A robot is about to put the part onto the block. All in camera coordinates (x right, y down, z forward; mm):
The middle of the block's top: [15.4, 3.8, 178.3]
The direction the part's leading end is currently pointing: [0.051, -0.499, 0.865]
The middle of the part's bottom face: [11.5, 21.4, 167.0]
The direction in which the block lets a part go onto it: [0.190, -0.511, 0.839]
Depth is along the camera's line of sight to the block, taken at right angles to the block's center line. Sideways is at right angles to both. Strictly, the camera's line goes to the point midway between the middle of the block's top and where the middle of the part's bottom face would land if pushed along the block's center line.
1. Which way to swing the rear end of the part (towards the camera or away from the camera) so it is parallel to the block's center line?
Away

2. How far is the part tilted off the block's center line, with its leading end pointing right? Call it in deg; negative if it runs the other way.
-8

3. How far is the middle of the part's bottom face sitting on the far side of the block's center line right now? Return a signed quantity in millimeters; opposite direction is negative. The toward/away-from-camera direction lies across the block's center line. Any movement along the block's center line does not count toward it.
+9.1
